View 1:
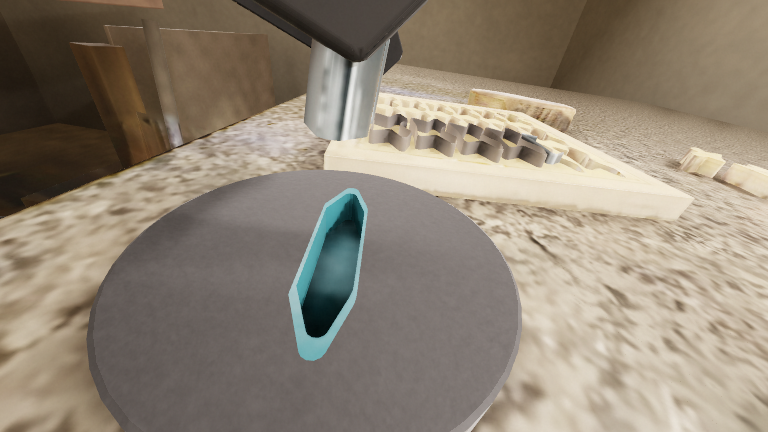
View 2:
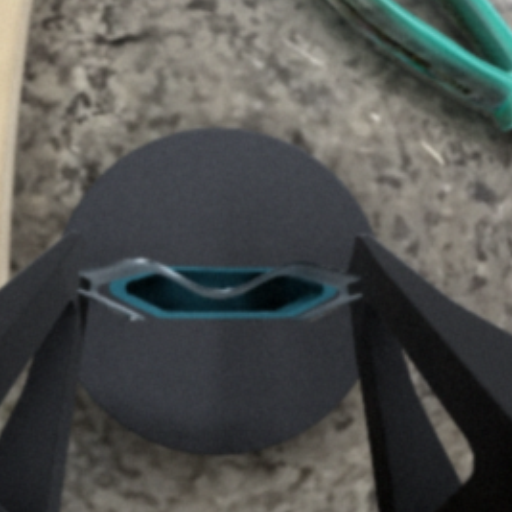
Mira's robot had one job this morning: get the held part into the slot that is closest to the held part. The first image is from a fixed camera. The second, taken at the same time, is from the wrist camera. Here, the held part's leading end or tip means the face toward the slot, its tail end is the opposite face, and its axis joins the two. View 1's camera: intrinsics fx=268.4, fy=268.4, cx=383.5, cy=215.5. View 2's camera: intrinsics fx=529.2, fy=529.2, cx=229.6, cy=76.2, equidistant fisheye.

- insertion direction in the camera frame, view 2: [-0.19, 0.36, 0.91]
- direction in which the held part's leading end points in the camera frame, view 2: [-0.03, 0.45, 0.89]
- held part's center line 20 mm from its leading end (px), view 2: (219, 292)
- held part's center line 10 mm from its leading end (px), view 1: (353, 80)
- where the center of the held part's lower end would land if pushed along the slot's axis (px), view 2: (200, 292)
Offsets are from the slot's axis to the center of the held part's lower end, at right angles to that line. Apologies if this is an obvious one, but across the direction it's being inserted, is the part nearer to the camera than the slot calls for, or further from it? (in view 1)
further
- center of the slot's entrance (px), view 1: (337, 242)
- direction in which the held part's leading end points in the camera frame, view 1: [-0.22, 0.89, 0.39]
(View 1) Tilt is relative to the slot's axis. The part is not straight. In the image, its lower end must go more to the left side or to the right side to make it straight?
right
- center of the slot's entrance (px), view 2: (227, 293)
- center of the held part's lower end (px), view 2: (218, 297)
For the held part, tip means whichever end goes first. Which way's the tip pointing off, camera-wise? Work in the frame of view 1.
Toward the camera.
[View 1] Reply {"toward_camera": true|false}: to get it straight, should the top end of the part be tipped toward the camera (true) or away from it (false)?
{"toward_camera": true}
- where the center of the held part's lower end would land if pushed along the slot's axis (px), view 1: (341, 225)
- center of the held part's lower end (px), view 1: (347, 122)
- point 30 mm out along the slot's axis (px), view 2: (250, 296)
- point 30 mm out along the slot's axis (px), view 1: (341, 144)
